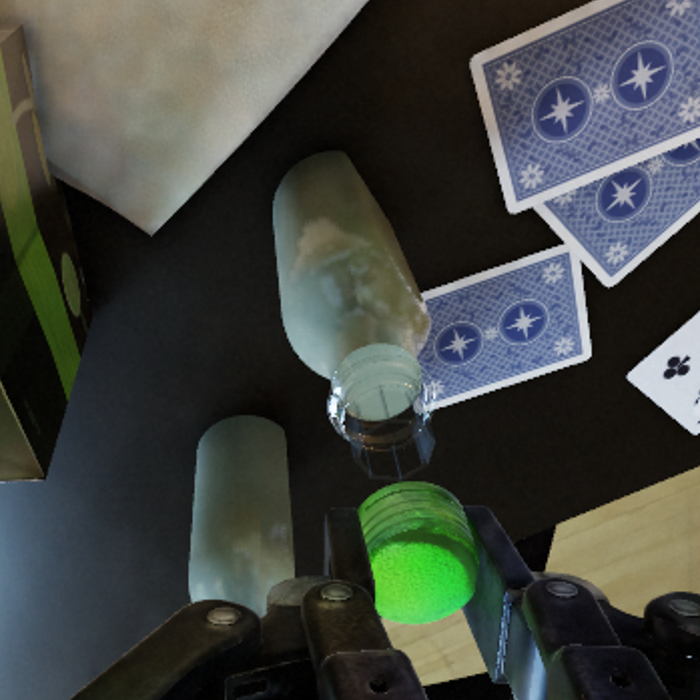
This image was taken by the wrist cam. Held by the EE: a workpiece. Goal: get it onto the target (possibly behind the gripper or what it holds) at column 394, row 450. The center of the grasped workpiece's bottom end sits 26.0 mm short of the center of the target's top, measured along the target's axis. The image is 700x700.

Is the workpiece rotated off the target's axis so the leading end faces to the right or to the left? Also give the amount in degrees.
0.0°
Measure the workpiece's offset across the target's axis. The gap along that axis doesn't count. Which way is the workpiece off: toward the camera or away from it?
Away from the camera, 1.6 mm.
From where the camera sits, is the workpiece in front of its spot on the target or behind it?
behind
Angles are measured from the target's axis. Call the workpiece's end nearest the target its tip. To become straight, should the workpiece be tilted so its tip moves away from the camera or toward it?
It should be tilted so its tip moves toward the camera.
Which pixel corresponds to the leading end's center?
(407, 529)
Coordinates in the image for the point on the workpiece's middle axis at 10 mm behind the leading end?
(414, 557)
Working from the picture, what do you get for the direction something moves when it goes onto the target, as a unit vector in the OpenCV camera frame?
[-0.10, -0.62, 0.78]
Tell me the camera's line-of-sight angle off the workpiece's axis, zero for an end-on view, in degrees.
36.8
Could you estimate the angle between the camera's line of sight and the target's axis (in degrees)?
39.1
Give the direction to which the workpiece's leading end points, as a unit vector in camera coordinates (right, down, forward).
[-0.06, -0.51, 0.86]
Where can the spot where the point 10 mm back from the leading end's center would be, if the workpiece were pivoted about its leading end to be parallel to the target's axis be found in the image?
(416, 561)
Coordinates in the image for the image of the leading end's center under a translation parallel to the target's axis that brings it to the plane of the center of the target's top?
(389, 456)
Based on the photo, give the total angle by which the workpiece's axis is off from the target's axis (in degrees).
8.3
